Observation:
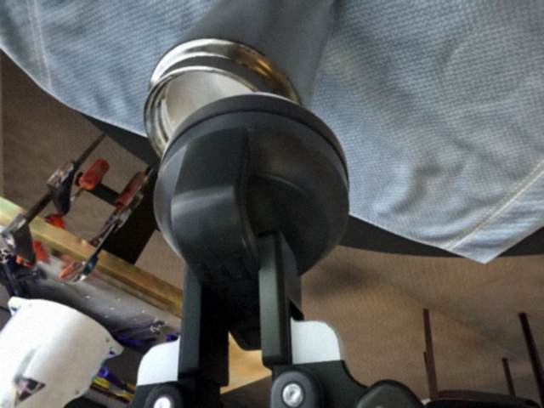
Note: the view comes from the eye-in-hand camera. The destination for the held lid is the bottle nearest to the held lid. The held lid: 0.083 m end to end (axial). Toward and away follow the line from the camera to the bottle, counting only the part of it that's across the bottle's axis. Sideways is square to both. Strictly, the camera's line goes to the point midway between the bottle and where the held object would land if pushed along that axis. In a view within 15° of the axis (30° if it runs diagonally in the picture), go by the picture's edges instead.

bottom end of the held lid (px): (257, 161)
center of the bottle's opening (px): (214, 139)
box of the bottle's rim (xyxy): [146, 72, 283, 192]
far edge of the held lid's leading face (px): (232, 212)
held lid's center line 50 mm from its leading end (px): (249, 231)
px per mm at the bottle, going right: 2.1
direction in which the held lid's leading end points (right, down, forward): [0.02, -0.60, 0.80]
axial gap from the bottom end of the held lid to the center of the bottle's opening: 0.96 cm
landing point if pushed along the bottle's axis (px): (261, 149)

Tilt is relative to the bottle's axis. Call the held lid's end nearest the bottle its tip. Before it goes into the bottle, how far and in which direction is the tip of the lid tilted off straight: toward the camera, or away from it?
11° away from the camera

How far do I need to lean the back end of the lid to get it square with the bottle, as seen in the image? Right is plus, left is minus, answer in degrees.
-7°

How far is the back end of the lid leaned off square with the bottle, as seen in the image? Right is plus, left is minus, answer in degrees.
7°

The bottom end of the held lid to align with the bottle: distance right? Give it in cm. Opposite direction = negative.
-2.31

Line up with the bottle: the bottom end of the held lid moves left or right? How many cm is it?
left, 2.31 cm
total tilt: 13°
